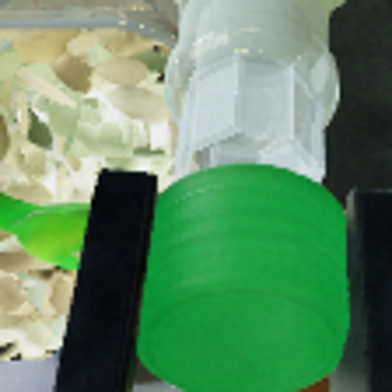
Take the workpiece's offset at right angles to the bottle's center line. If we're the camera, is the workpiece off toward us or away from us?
toward us

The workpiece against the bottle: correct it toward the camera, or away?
away
